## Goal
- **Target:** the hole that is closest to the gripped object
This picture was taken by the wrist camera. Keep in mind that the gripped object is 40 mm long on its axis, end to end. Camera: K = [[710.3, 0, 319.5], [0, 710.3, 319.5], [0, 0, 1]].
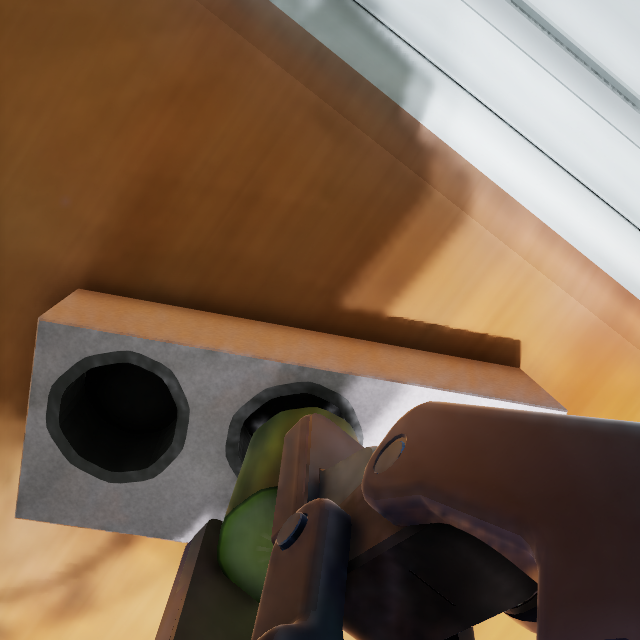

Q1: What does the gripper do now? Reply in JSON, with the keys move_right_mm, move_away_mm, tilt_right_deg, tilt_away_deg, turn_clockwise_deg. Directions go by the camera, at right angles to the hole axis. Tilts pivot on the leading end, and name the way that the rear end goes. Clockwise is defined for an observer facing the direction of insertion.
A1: {"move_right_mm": -1.9, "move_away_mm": -0.1, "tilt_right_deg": 6, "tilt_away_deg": 2, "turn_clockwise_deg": 0}
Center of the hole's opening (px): [296, 446]
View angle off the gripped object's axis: 23.9 deg
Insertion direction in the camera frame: [-0.07, -0.23, 0.97]
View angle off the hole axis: 23.7 deg
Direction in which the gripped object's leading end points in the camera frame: [0.03, -0.22, 0.98]
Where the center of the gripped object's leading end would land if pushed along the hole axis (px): [303, 446]
